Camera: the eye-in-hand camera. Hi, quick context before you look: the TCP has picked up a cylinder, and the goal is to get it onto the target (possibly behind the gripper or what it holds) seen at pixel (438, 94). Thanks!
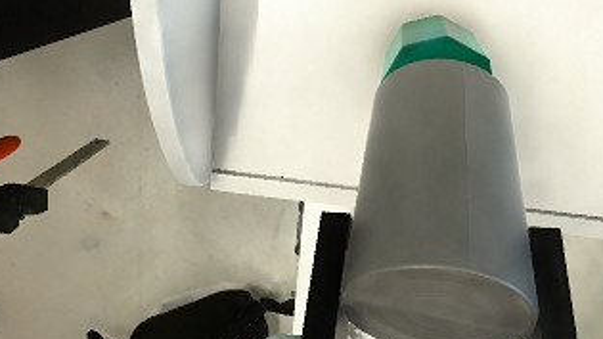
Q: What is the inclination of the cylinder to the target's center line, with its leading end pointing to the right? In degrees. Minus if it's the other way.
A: +9

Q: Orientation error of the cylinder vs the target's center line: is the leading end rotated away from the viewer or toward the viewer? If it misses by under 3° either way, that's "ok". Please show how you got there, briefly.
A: Leading end at (441, 108)
50 mm back along its center line: (437, 263)
If it were straight, that would be at (457, 193)
The difference has a component of 79.5 px away from the viewer
At about 3.92 px/mm, that's 79.5 / 3.92 = 20.3 mm
Its back end leans asin(20.3 / 50) = 24° that way, so its leading end points toward the viewer
Answer: Toward

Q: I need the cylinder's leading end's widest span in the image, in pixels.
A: 137 px

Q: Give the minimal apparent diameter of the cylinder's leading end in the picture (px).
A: 94 px

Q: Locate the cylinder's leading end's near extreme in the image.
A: (425, 57)

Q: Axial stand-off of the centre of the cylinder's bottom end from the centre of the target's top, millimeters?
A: 13.0 mm

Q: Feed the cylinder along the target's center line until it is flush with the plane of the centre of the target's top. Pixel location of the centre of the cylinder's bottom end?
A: (438, 94)
